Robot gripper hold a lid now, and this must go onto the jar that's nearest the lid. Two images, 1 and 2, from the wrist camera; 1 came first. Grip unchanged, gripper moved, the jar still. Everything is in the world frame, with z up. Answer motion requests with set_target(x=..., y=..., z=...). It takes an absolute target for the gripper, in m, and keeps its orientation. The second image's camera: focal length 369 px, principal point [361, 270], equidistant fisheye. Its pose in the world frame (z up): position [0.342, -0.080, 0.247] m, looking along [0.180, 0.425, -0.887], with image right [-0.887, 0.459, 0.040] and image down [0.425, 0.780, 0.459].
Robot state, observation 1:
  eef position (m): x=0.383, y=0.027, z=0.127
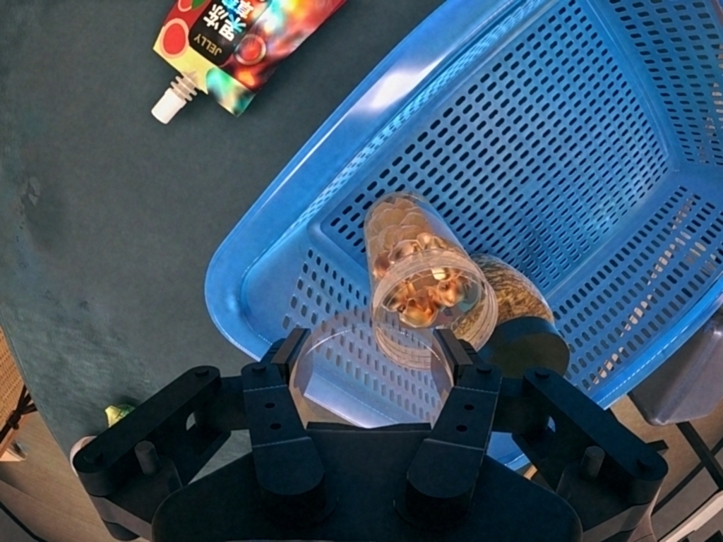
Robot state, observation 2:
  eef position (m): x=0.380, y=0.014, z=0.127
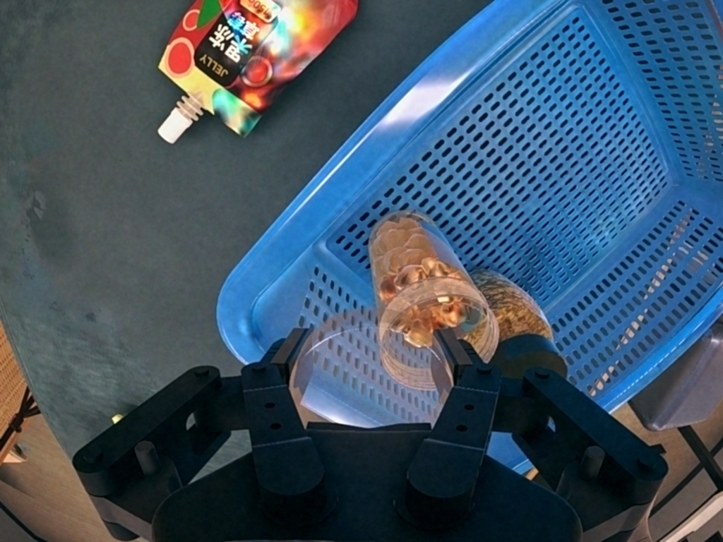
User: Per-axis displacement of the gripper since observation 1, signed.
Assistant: x=-0.003, y=-0.013, z=0.000
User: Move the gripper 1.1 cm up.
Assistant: set_target(x=0.380, y=0.014, z=0.138)
